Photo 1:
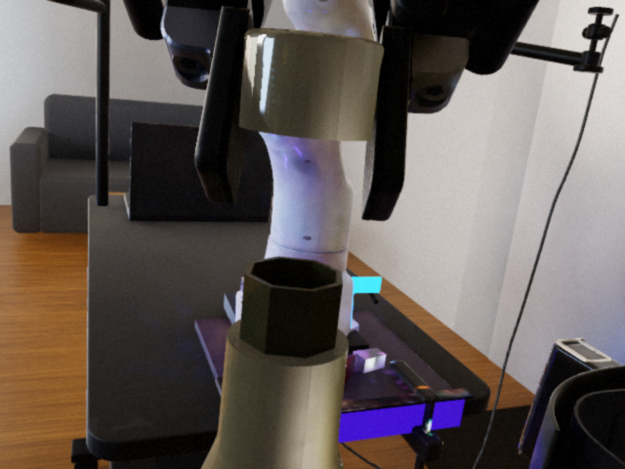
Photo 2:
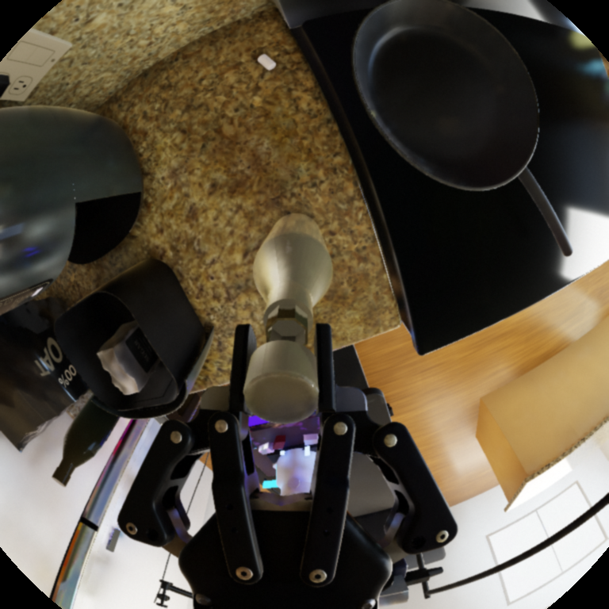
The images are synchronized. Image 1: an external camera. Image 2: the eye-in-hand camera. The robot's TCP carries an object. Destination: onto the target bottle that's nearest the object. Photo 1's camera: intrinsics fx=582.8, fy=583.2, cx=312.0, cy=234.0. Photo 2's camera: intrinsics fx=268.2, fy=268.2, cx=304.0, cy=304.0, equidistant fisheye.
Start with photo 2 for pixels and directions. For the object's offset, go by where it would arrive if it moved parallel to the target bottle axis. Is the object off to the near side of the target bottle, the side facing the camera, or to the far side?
near
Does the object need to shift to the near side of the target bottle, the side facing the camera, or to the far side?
far
